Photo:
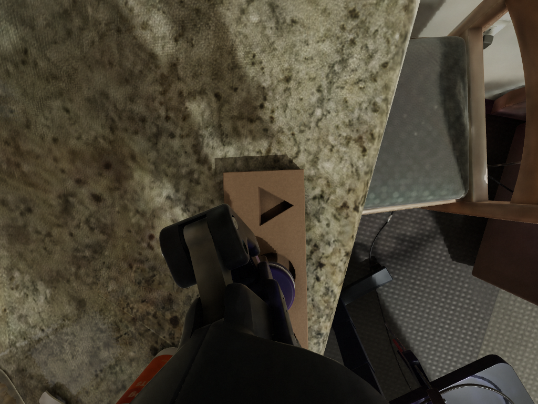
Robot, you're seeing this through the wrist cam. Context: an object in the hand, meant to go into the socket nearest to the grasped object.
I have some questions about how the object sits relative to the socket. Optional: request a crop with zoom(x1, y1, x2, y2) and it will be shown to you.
zoom(220, 210, 330, 320)
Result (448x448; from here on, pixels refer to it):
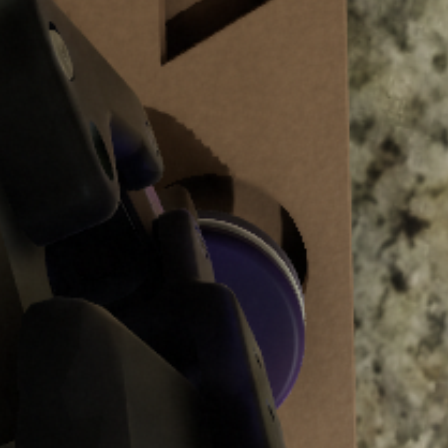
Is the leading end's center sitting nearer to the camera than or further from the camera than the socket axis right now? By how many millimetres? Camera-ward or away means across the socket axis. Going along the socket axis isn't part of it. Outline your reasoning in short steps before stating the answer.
Leading end at (204, 307), socket at (213, 267)
Gap along the axis ≈ 14.2 mm
Pushed straight in, it lands at (211, 280)
Its miss has a component of 13.0 px further from the camera
Scale that way ≈ 4.51 px/mm
Offset = 13.0 / 4.51 = 2.9 mm
=> 2.9 mm further
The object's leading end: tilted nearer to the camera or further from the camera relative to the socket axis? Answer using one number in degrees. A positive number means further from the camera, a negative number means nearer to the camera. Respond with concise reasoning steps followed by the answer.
Leading end at (204, 307)
10 mm back along its center line: (199, 328)
If it were straight, that would be at (198, 329)
The difference has a component of 0.8 px nearer to the camera
At about 5.11 px/mm, that's 0.8 / 5.11 = 0.2 mm
Its back end leans asin(0.2 / 10) = 1° that way, so its leading end points further from the camera
=> 1
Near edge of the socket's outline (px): (235, 177)
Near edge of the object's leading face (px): (227, 212)
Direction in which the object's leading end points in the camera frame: [0.10, -0.03, 0.99]
